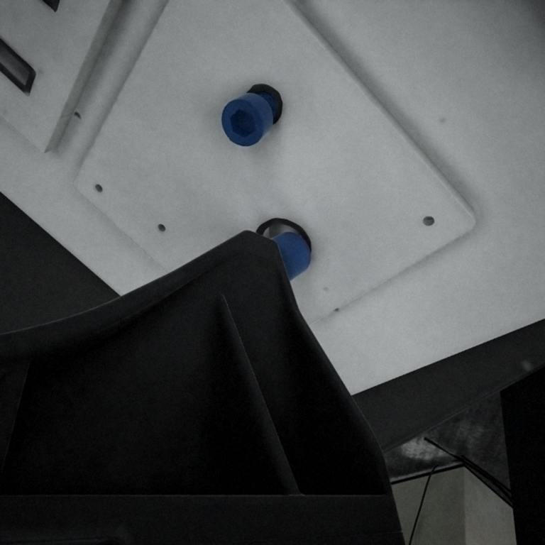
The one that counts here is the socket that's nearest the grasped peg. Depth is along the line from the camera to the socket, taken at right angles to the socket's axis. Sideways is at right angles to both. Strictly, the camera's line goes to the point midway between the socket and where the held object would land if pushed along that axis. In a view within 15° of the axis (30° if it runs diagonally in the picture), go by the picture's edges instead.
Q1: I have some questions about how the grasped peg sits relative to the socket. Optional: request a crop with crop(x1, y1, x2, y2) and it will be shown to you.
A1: crop(240, 180, 370, 310)
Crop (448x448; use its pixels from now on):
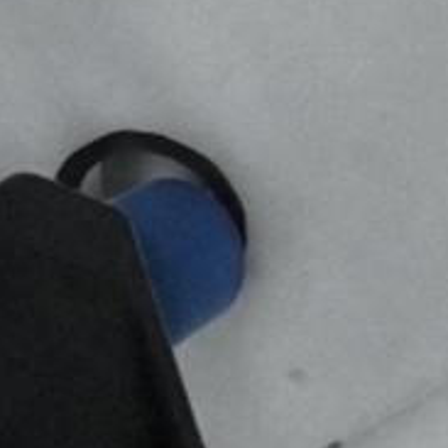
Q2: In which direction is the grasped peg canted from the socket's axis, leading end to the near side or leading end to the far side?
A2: far side
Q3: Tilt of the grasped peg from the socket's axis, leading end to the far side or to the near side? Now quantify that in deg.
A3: far side, 6°
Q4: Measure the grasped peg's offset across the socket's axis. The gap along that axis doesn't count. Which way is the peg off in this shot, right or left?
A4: It's off to the right.
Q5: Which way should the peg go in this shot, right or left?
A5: It should go left.
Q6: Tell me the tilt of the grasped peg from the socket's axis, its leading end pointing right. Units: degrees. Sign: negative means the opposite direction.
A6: 17
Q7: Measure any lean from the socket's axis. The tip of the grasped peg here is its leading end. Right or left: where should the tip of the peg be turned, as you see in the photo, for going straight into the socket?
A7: left
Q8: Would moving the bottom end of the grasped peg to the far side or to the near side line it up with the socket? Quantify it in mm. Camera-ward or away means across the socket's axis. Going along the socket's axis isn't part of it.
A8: far side, 3 mm
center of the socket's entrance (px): (149, 222)
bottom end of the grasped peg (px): (178, 252)
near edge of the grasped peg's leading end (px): (216, 195)
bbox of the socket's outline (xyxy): [75, 152, 226, 289]
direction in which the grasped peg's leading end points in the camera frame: [0.53, -0.32, 0.79]
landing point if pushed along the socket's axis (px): (193, 226)
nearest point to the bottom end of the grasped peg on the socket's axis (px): (133, 247)
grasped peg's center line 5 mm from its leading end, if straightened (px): (164, 277)
